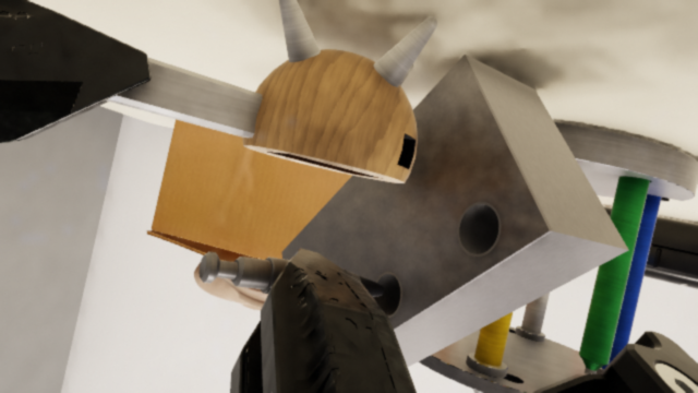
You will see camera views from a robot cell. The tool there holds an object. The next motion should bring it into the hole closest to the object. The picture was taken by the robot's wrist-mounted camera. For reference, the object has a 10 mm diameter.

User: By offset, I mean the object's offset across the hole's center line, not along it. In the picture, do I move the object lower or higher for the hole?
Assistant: Move it lower in the picture.
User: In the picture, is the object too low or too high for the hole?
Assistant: It's too high in the picture.
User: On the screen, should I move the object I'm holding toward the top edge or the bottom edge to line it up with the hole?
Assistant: bottom
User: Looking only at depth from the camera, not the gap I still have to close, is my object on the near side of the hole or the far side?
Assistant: It's on the near side.
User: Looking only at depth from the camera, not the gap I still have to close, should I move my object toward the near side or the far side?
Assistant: Toward the far side.
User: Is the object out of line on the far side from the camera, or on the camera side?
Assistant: On the camera side, 3.3 mm.
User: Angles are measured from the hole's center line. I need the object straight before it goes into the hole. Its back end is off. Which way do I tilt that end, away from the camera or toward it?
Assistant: Toward the camera.
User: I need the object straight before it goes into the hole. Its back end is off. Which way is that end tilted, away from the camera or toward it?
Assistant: Away from the camera.
